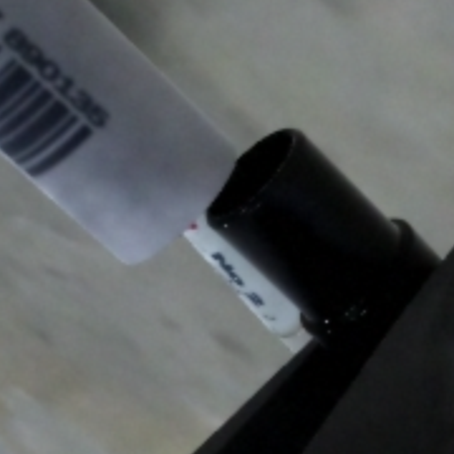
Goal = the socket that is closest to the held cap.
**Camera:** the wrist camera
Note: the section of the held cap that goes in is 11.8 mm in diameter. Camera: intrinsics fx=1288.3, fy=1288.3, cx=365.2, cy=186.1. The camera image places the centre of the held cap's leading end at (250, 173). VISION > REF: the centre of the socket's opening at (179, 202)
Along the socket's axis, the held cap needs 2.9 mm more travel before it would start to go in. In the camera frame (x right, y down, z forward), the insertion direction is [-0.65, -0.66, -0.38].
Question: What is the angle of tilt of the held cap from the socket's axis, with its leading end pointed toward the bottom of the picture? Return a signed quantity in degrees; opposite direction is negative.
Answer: 0

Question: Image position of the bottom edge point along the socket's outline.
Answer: (130, 253)

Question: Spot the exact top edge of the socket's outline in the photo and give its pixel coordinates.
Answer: (227, 152)

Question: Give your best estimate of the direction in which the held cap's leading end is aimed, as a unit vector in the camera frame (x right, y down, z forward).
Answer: [-0.65, -0.66, -0.39]

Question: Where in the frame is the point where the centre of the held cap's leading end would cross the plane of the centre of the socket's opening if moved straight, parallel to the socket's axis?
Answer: (227, 151)
